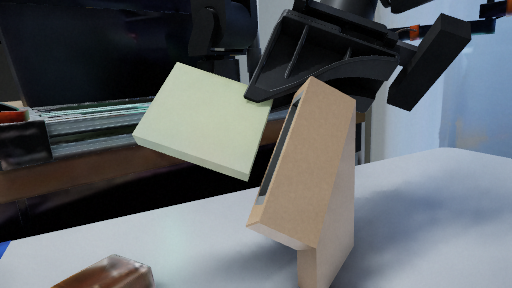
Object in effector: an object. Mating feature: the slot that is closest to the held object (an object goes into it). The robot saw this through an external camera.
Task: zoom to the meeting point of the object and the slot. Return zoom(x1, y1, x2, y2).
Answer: zoom(130, 0, 350, 220)
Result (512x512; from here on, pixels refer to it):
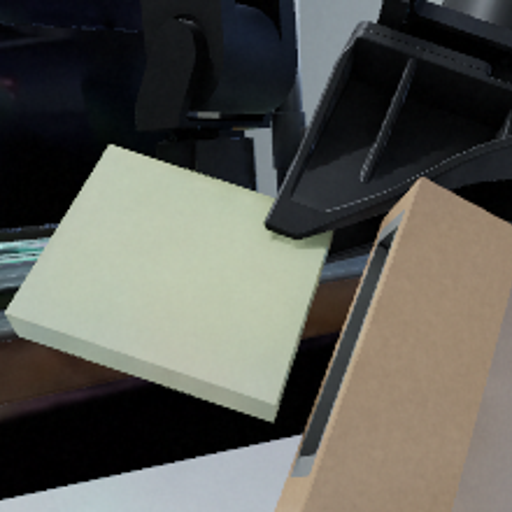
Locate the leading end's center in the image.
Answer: (306, 314)
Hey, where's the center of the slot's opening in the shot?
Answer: (350, 337)
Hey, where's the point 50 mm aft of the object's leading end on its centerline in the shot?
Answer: (150, 270)
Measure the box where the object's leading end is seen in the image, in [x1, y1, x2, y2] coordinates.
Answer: [273, 218, 336, 422]
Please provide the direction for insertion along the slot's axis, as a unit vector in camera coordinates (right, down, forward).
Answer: [0.89, 0.44, 0.15]
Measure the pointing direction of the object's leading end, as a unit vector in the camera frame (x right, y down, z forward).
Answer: [0.96, 0.27, -0.06]
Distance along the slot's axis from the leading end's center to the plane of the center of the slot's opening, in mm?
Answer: 11 mm
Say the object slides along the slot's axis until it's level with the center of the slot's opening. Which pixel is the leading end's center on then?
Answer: (339, 330)
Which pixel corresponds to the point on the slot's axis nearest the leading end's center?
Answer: (315, 319)
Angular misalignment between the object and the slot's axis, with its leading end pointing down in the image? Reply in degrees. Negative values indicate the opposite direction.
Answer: -11
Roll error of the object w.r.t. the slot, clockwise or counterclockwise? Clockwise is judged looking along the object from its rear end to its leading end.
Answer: counterclockwise
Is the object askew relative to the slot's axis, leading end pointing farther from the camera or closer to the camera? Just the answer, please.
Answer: closer
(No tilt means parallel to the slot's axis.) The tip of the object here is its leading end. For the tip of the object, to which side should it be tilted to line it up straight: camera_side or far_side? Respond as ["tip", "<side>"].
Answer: ["tip", "far_side"]
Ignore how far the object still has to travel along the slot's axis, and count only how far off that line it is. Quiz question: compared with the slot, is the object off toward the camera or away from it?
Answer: Away from it
